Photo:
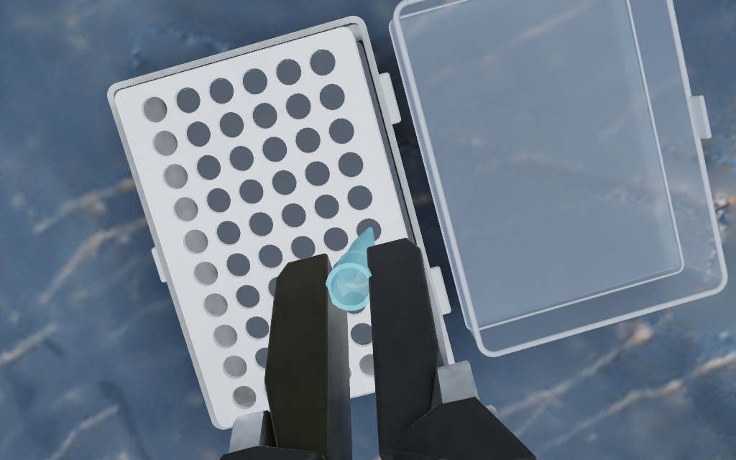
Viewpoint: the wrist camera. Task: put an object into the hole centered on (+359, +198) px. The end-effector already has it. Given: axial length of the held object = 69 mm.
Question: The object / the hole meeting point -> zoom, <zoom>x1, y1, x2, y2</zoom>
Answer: <zoom>320, 180, 430, 290</zoom>
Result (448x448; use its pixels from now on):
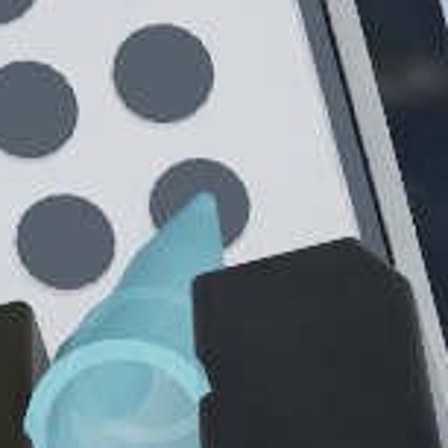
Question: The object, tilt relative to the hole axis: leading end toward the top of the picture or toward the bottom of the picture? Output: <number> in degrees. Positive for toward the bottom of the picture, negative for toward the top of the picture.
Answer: 1
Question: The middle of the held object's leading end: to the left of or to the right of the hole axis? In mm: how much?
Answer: Right, 3.7 mm
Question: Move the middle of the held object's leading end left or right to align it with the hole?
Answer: Left
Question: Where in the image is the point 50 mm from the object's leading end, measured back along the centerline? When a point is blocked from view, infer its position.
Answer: (152, 348)
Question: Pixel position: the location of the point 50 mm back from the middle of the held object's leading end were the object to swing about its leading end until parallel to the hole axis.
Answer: (176, 357)
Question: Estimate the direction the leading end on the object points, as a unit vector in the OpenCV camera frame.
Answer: [0.06, -0.15, 0.99]
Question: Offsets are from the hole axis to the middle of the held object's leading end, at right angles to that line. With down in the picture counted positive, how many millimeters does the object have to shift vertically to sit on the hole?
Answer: -6.6 mm
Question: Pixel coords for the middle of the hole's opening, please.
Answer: (162, 75)
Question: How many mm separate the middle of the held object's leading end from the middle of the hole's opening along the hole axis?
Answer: Unclear when looking along the axis: about 1 to 25 mm. A look from the side would settle it.
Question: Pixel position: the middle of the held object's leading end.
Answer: (204, 203)
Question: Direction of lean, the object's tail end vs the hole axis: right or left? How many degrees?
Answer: Left, 1 degree
